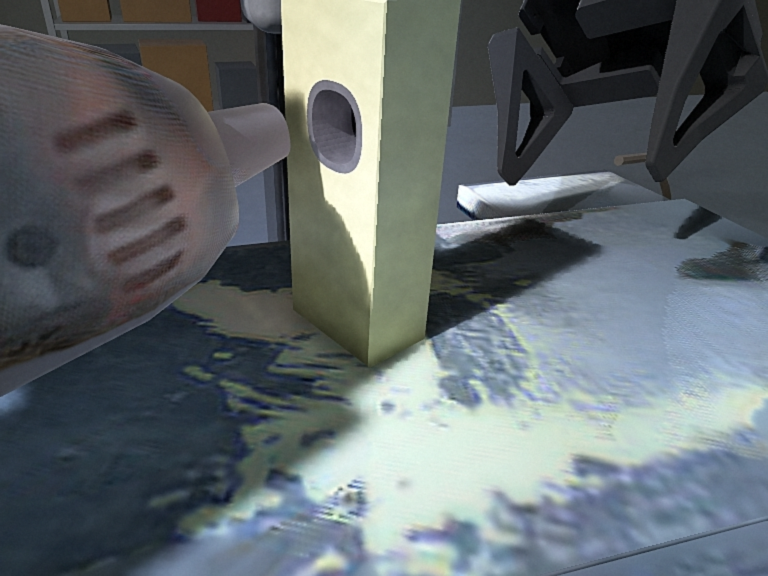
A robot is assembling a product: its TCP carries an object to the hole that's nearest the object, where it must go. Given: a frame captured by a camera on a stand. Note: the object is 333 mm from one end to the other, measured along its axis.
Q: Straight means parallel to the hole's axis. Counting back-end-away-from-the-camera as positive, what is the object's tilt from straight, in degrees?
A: -2 degrees
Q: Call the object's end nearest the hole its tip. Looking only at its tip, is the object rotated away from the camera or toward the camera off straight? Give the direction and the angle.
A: Away from the camera, 2°
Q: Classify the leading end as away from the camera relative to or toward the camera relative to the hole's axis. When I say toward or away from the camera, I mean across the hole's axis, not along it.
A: away
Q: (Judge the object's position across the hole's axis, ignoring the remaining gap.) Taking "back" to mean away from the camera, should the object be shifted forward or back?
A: forward
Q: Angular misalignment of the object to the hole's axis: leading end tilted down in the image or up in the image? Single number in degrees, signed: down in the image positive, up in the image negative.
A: -8
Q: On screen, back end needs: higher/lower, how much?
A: Higher, 8°
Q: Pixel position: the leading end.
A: (272, 130)
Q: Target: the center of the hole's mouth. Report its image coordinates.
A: (333, 127)
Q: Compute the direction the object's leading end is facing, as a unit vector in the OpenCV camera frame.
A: [0.68, -0.45, 0.58]
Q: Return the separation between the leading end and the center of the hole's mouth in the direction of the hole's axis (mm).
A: 11.0 mm
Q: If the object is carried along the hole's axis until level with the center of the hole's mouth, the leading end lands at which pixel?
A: (303, 125)
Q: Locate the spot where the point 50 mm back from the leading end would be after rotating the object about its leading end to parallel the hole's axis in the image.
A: (99, 161)
